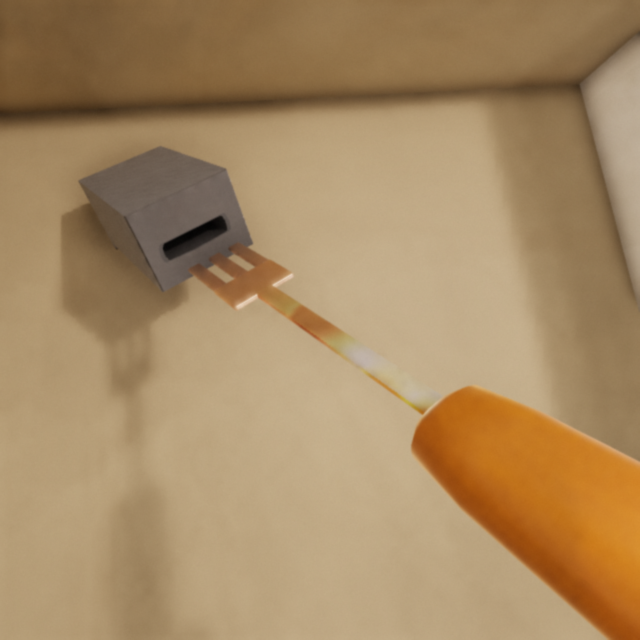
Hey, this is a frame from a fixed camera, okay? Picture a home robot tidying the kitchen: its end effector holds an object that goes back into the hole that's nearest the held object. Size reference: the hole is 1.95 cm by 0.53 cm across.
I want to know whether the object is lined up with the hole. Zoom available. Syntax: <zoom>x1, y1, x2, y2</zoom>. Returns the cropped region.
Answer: <zoom>120, 150, 360, 390</zoom>
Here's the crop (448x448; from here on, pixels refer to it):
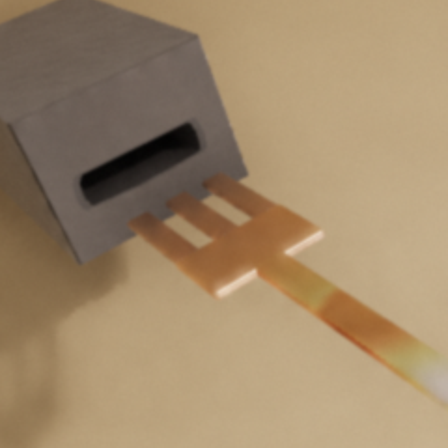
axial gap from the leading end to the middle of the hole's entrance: 13 mm
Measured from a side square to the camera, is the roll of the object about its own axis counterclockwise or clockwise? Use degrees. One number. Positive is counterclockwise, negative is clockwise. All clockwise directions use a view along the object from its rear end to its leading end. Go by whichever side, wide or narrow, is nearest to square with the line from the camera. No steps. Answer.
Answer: -32
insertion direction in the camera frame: [-0.57, -0.37, 0.74]
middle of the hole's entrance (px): (141, 164)
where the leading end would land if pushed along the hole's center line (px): (139, 174)
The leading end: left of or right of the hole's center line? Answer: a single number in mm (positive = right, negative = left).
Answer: -1
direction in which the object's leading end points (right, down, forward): [-0.58, -0.36, 0.73]
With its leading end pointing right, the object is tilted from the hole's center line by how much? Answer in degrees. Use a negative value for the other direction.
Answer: -1
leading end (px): (175, 198)
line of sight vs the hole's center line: 26°
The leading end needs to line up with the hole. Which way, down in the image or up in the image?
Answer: up
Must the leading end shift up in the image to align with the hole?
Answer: yes
